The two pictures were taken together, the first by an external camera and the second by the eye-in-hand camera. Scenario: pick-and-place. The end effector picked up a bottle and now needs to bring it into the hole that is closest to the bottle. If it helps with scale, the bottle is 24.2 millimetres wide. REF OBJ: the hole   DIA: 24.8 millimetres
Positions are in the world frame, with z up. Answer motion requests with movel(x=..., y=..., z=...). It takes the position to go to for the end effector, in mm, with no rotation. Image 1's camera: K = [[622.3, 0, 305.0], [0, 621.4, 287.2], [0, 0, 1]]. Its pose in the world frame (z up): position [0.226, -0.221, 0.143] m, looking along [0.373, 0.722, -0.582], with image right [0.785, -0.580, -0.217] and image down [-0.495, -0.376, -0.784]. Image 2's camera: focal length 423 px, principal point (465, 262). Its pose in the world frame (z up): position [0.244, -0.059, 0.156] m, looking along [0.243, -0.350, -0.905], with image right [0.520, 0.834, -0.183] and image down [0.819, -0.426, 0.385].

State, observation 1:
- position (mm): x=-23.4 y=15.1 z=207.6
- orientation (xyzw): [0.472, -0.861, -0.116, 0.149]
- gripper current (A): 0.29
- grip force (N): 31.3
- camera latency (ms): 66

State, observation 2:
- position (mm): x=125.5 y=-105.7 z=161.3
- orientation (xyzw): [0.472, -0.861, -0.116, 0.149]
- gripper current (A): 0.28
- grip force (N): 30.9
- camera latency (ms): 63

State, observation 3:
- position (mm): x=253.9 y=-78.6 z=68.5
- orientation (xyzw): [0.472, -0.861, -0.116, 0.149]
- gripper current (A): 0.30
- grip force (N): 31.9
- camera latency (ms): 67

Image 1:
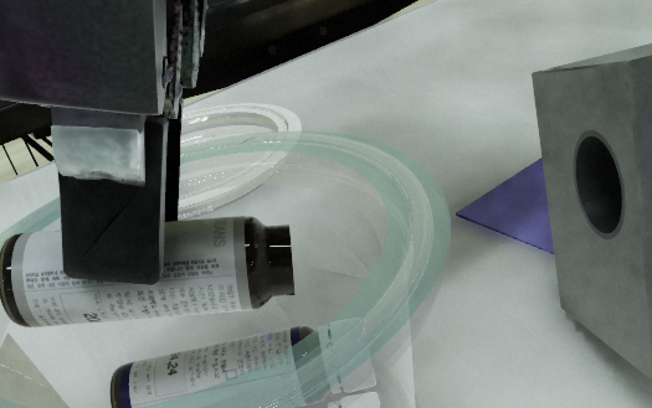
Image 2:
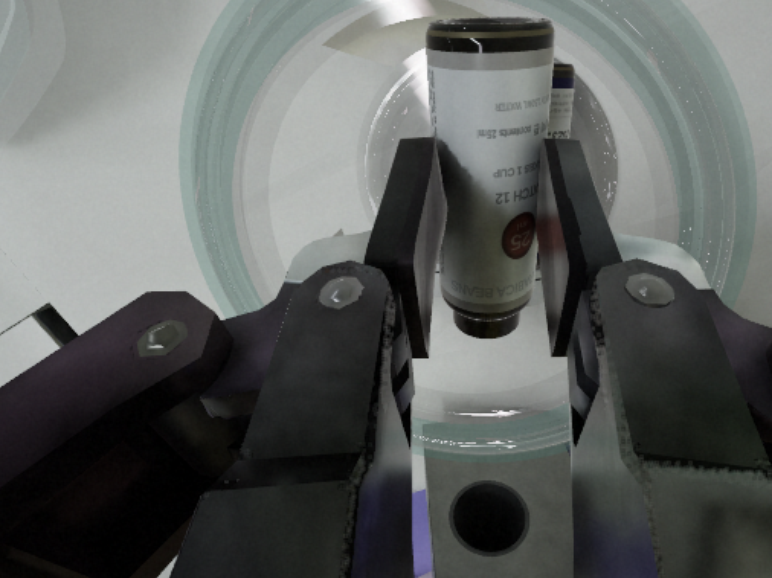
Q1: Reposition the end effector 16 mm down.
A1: movel(x=253.9, y=-78.6, z=52.5)
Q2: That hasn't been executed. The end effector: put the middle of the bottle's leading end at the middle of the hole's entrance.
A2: movel(x=322.2, y=-118.4, z=68.1)
